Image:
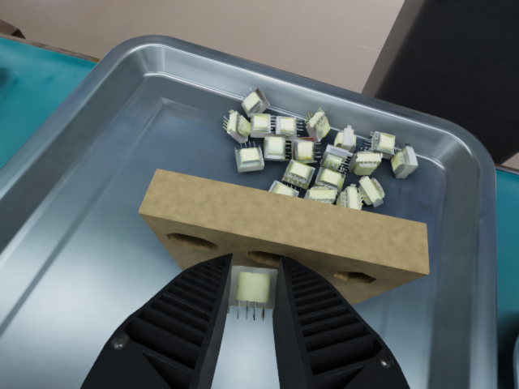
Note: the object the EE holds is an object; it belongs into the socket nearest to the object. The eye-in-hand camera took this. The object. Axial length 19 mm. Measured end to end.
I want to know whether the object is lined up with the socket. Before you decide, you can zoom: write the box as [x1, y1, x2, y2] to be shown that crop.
[180, 220, 310, 350]
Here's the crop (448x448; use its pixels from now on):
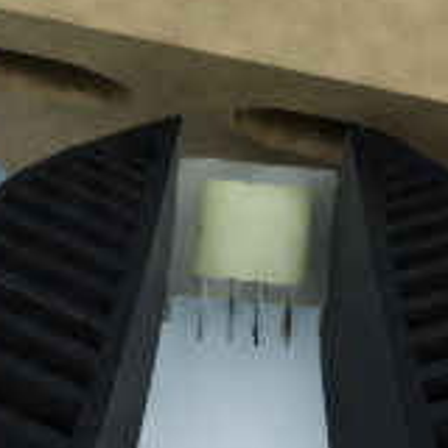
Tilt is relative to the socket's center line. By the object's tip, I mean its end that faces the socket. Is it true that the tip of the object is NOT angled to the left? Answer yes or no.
no
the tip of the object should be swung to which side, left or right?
right
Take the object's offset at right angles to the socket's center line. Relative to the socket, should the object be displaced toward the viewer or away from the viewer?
Toward the viewer
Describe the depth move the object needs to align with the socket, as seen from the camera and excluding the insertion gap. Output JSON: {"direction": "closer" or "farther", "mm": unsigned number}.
{"direction": "closer", "mm": 3.0}
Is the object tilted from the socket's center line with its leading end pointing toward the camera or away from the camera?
Toward
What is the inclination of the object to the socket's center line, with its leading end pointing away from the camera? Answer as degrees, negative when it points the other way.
-11
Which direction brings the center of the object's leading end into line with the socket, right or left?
Right
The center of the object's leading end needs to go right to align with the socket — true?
Yes
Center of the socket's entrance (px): [320, 138]
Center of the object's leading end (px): [258, 164]
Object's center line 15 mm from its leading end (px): [245, 304]
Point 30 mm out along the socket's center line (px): [265, 428]
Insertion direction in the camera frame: [0.20, -0.87, 0.46]
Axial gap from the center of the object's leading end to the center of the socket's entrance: 3.6 mm
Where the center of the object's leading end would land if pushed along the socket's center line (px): [265, 134]
